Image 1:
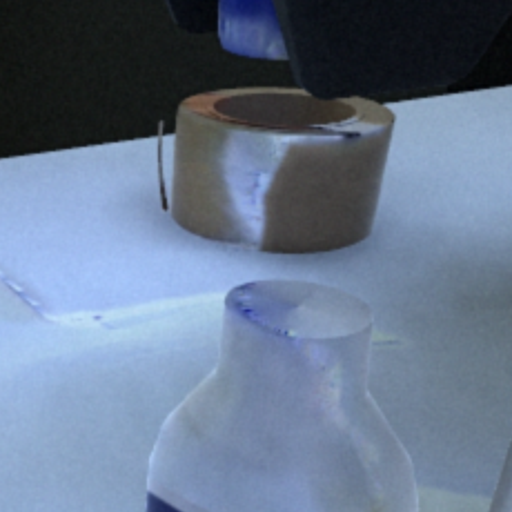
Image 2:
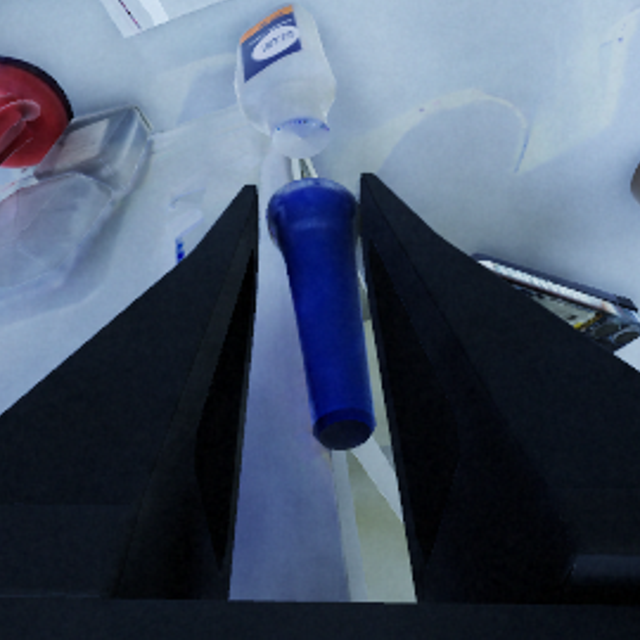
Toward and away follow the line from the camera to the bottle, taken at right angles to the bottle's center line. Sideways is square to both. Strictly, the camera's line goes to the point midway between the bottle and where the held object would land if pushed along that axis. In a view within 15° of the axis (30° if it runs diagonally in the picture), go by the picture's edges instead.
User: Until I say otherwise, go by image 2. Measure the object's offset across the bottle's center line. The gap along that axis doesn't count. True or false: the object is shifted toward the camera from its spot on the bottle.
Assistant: True

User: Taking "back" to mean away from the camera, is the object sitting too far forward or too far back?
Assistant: too far forward

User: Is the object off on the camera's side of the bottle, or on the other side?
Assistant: the camera's side

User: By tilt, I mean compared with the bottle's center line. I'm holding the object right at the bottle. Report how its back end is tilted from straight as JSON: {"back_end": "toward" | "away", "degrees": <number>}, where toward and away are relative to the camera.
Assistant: {"back_end": "toward", "degrees": 7}
